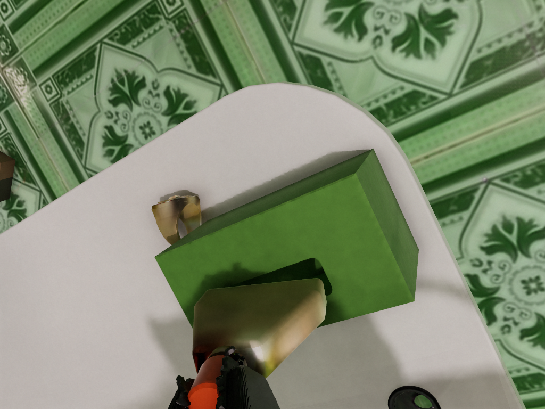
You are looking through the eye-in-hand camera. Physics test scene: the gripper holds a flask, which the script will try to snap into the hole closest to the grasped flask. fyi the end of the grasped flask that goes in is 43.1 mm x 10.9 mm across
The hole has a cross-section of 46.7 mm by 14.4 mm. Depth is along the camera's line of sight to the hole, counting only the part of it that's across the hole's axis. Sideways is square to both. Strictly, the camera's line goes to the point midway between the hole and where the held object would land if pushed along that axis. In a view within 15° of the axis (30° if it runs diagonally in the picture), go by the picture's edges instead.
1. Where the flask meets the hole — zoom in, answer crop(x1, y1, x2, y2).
crop(110, 109, 410, 409)
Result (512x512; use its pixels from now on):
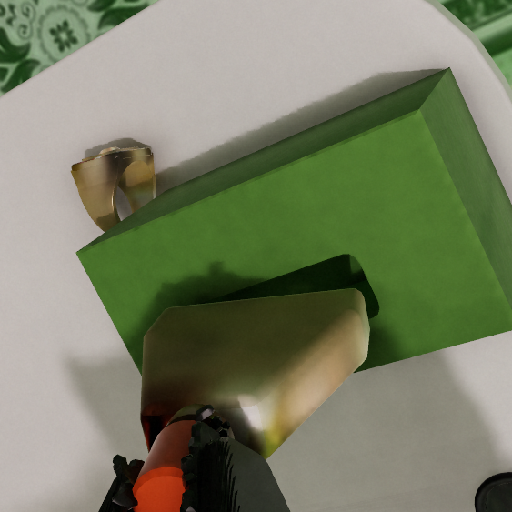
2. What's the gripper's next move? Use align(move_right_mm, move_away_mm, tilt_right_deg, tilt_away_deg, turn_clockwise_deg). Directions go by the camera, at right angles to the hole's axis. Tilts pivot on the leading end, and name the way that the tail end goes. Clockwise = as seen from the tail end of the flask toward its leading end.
align(0.2, 0.6, -3, 8, -15)
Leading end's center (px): (265, 319)
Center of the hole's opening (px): (269, 315)
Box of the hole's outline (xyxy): [166, 250, 384, 371]
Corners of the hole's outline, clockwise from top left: (166, 315), (353, 250), (384, 314), (195, 371)
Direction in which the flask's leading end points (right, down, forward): [0.22, -0.22, 0.95]
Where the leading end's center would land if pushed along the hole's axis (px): (270, 312)
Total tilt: 8°
